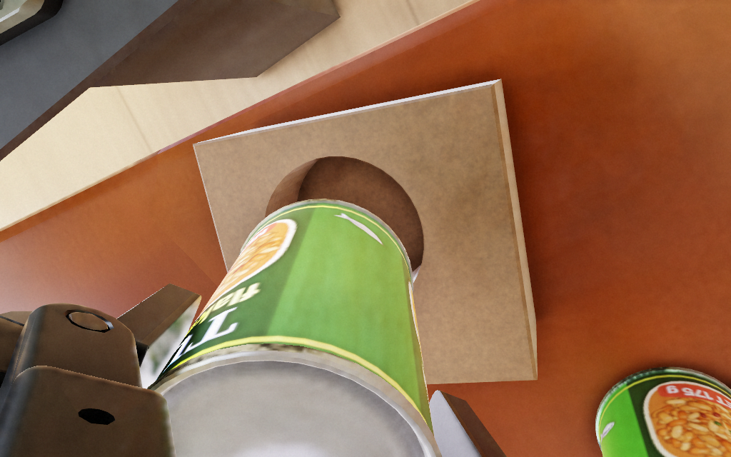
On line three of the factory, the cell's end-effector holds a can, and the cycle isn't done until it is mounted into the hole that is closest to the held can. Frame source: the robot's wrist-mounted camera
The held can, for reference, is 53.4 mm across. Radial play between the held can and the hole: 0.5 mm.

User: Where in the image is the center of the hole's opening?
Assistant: (340, 239)
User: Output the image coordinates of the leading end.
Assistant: (324, 284)
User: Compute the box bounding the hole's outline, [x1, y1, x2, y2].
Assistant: [264, 156, 423, 316]
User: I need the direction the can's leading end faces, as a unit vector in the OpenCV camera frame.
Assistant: [0.02, -0.30, 0.95]
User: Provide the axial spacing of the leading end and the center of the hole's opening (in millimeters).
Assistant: 16.8
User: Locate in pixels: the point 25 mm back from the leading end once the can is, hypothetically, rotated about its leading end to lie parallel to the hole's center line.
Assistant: (292, 318)
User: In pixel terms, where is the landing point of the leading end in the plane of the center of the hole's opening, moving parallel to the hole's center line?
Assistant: (341, 265)
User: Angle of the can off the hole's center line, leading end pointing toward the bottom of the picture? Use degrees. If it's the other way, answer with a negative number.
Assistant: -1
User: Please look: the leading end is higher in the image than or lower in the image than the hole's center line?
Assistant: Lower
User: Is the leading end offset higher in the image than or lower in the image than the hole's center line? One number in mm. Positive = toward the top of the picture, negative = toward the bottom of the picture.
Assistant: -8.9
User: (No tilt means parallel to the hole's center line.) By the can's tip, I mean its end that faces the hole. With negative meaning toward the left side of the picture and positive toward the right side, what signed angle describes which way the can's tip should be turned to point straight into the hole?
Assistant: +15°
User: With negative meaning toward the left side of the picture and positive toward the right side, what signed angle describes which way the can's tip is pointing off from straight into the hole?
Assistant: -15°
